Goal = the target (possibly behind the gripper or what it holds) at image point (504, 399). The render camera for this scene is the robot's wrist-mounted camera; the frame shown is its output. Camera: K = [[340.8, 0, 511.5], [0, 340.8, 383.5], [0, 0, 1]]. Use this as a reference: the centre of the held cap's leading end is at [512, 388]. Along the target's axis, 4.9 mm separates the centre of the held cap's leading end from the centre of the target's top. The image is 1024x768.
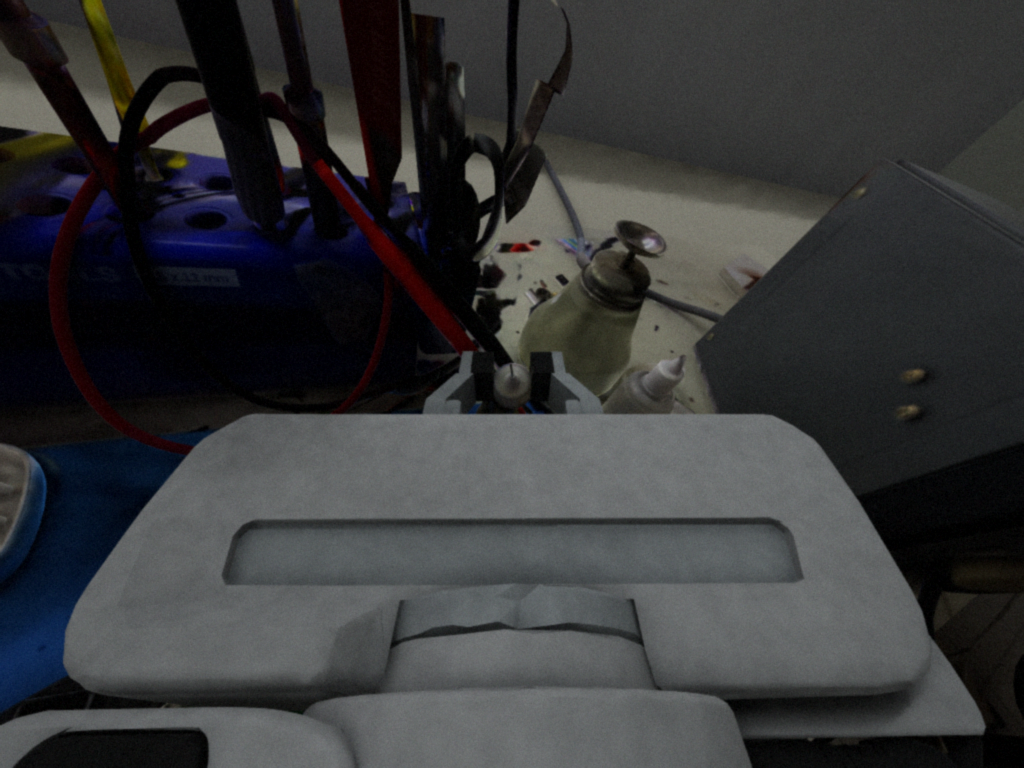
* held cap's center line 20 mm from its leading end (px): [512, 375]
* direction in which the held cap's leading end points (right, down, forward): [-0.01, 0.30, 0.95]
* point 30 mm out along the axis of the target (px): [522, 359]
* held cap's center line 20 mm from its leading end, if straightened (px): [524, 362]
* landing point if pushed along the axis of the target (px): [509, 394]
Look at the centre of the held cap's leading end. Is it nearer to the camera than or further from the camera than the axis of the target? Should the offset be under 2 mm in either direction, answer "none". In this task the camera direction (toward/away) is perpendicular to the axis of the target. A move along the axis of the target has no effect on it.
further
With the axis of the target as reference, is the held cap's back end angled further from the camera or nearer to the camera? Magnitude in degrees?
23.8° nearer
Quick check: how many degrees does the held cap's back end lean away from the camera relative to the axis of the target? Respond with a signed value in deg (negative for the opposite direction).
-23.8
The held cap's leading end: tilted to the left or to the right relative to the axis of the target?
right
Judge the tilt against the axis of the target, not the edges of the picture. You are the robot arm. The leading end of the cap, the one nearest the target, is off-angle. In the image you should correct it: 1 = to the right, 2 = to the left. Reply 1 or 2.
2
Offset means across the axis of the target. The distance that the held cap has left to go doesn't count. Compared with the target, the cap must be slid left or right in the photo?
Left
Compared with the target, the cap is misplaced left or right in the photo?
Right
